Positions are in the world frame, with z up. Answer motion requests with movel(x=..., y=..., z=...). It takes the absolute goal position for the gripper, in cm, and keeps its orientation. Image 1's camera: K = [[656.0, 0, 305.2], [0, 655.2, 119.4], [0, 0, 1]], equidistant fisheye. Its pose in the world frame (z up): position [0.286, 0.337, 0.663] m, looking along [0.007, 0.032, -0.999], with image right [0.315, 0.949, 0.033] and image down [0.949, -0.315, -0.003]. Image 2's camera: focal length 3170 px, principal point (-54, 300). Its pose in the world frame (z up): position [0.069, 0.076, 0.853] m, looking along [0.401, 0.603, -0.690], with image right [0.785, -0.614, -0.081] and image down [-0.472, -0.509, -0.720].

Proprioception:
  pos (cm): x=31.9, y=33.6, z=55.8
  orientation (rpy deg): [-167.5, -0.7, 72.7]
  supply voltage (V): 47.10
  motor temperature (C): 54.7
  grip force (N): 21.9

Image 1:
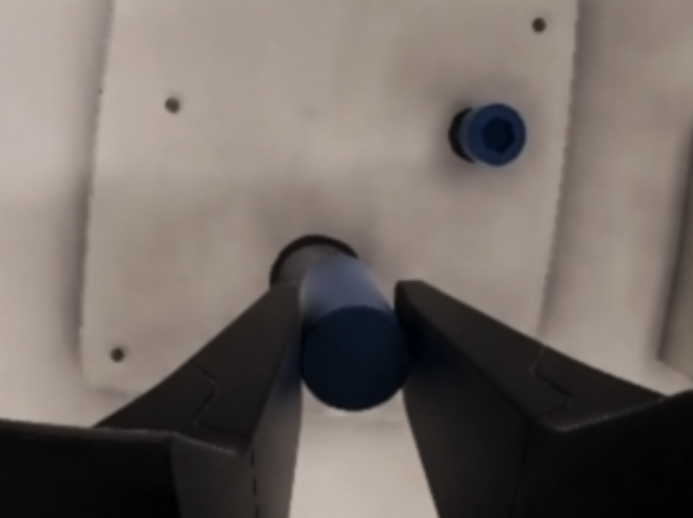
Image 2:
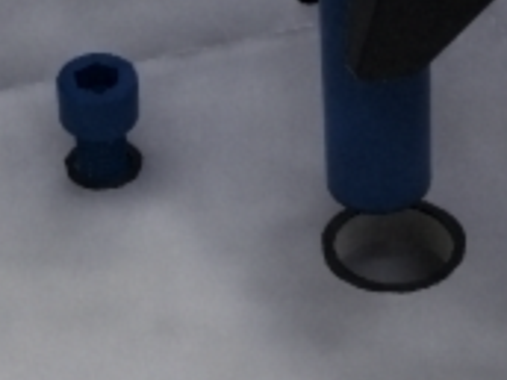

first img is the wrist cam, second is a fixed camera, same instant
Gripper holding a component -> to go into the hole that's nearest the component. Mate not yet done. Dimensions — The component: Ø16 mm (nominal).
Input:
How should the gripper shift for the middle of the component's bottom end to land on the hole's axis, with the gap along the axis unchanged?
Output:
movel(x=31.9, y=33.2, z=55.8)
